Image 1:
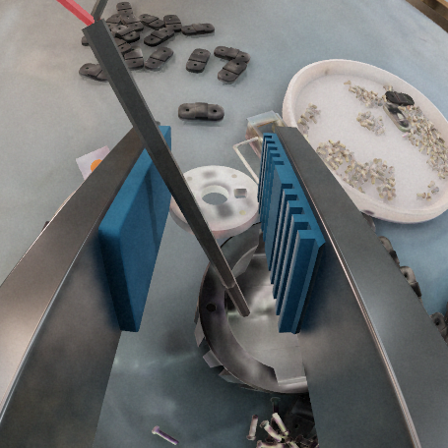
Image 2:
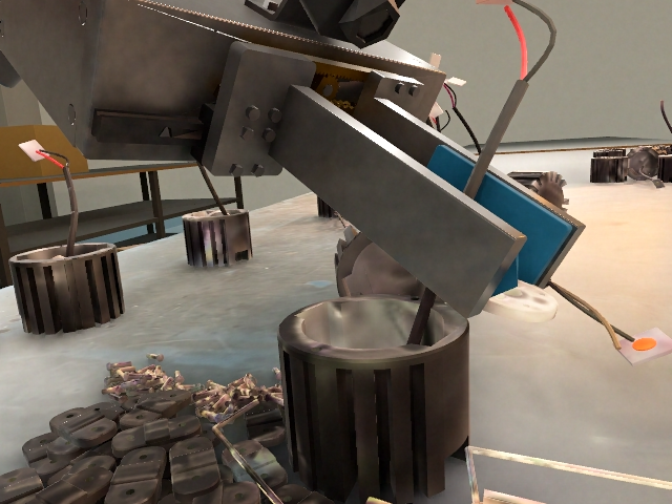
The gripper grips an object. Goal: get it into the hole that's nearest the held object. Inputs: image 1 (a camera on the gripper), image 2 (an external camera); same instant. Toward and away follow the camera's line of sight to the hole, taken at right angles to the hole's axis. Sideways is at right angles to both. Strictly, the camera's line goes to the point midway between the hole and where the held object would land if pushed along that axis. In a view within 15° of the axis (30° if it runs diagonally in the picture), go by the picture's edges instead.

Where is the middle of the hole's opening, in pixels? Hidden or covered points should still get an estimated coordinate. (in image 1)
(295, 301)

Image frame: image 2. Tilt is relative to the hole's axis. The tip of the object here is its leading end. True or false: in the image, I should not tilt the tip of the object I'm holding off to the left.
True

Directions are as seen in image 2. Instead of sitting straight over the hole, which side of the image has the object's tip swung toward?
Left

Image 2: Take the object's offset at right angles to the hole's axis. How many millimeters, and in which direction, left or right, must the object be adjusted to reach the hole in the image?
34.5 mm, left

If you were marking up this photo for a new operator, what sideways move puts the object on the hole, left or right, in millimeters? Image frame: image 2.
Left, 34.5 mm

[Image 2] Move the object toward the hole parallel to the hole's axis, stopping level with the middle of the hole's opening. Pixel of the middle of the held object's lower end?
(504, 316)

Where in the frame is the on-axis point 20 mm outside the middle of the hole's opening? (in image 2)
(368, 248)

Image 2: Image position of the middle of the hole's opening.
(371, 321)

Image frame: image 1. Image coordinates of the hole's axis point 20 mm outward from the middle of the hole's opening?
(324, 279)

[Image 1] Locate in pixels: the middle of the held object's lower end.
(214, 202)

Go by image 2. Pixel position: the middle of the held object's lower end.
(504, 299)

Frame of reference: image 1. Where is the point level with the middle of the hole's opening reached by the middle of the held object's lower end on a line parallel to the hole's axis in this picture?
(213, 210)

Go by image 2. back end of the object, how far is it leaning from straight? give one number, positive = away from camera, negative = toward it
-4°

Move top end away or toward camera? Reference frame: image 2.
away
